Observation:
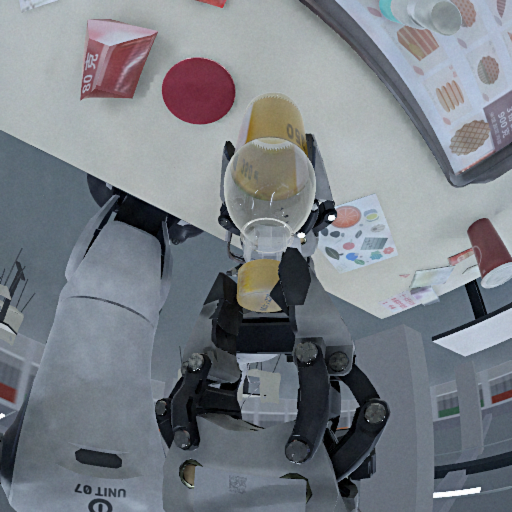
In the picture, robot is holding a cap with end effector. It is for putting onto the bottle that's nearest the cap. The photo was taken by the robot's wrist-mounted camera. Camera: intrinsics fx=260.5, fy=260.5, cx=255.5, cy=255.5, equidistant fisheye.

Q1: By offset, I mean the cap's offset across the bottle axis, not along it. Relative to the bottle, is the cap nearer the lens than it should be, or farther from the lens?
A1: Farther
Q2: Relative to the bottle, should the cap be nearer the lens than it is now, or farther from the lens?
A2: Nearer
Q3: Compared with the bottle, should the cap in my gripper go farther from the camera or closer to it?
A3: It should go closer to the camera.
